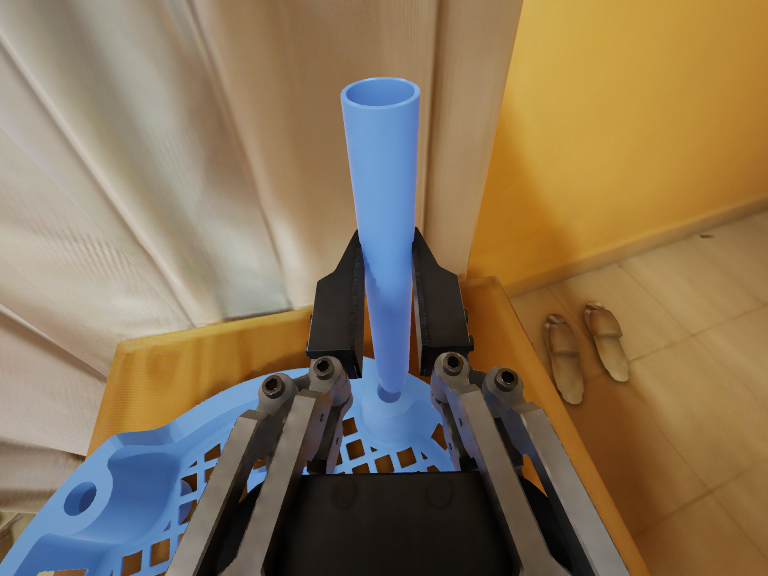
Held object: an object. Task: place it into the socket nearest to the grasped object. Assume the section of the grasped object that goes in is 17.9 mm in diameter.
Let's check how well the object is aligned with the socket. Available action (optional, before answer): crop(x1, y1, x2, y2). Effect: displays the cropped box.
crop(330, 320, 430, 420)
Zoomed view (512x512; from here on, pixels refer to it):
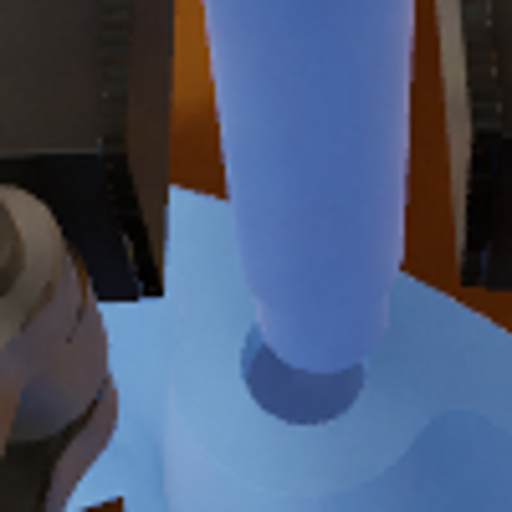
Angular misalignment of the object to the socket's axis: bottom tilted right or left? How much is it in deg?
0°
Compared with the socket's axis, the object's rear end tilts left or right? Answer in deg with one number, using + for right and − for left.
0
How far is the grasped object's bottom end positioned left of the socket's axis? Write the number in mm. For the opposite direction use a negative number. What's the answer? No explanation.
-2.8
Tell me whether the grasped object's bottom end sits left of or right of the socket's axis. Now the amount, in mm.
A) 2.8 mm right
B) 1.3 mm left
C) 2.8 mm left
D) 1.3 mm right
A
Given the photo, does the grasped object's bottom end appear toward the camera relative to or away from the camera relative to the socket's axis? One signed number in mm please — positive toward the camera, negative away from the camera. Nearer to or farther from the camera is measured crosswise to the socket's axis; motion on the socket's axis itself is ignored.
0.6
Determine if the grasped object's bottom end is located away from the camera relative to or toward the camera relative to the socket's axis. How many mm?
0.6 mm toward
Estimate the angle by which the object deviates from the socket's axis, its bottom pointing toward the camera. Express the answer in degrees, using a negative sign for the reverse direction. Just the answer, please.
4
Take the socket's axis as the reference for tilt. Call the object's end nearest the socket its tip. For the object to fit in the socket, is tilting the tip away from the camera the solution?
Yes
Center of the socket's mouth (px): [305, 359]
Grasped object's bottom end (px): [322, 311]
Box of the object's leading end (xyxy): [256, 250, 388, 376]
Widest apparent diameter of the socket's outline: 128 px
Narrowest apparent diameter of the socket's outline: 126 px
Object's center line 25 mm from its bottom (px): [319, 228]
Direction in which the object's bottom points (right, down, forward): [0.04, 0.64, 0.77]
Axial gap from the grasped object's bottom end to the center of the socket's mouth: 21.3 mm
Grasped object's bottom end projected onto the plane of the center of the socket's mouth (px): [324, 363]
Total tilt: 4°
